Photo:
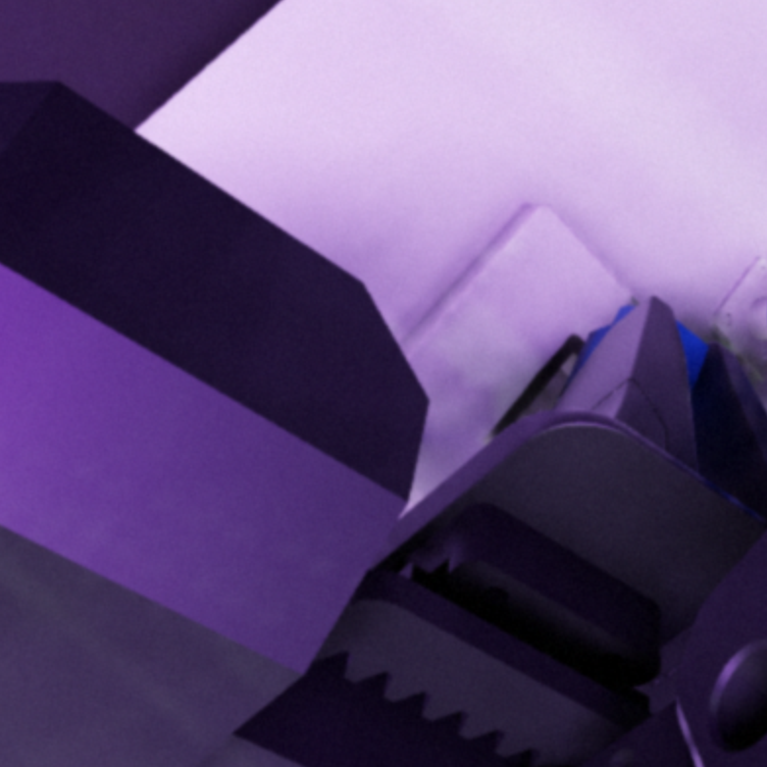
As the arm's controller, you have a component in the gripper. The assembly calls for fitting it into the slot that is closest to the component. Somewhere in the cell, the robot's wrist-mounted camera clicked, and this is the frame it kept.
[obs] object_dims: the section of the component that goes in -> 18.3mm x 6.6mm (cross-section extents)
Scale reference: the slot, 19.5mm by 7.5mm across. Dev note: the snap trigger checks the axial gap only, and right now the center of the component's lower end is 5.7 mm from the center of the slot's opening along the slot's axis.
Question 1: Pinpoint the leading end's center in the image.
(583, 387)
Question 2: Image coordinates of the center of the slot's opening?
(553, 408)
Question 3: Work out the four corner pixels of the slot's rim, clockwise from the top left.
(574, 350), (602, 380), (532, 469), (501, 439)
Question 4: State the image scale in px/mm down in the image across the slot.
6.1
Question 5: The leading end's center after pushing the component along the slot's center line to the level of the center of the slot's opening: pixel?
(566, 386)
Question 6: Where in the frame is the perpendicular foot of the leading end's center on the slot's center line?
(569, 410)
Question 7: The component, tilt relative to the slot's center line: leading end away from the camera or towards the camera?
towards
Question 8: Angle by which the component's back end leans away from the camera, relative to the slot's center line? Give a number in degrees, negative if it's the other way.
4
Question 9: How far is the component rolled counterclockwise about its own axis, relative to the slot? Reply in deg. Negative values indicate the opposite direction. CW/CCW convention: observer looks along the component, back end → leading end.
9
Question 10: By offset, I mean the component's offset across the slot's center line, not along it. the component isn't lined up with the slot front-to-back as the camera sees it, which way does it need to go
forward, toward the camera
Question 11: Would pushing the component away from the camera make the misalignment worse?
Yes
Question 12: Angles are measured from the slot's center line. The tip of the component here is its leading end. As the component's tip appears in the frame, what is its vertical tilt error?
Tip tilted down
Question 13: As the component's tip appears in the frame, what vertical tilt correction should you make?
Tip tilted up
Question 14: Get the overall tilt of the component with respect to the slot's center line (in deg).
12 deg
